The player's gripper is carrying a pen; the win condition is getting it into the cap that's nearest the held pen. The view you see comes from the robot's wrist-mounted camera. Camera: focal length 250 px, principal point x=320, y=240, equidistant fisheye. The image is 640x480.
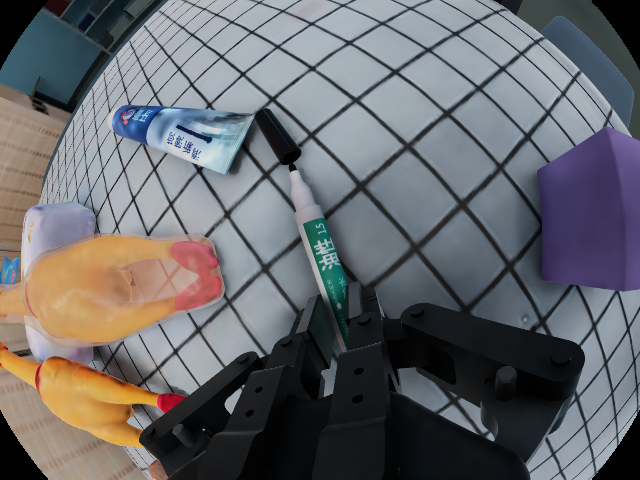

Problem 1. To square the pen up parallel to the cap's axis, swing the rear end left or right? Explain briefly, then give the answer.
Leading end at x=290, y=162
50 mm back along its center line: x=318, y=241
If it were straight, that would be at x=336, y=232
The difference has a component of 19.9 px left
At about 1.87 px/mm, that's 19.9 / 1.87 = 10.6 mm
Its rear end leans asin(10.6 / 50) = 12° that way, so its leading end points right
Answer: Right
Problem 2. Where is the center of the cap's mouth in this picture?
x=291, y=157
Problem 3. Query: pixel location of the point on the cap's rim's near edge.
x=288, y=153
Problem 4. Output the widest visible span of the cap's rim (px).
20
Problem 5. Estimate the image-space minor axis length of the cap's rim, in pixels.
10
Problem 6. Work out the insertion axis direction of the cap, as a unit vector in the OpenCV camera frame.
[-0.52, -0.84, 0.18]
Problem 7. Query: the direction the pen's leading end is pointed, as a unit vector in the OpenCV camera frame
[-0.33, -0.93, 0.16]
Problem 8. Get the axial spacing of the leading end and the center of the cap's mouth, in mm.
4.0
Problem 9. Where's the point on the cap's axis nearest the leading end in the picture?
x=294, y=162
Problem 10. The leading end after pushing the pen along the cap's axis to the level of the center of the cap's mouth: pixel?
x=287, y=157
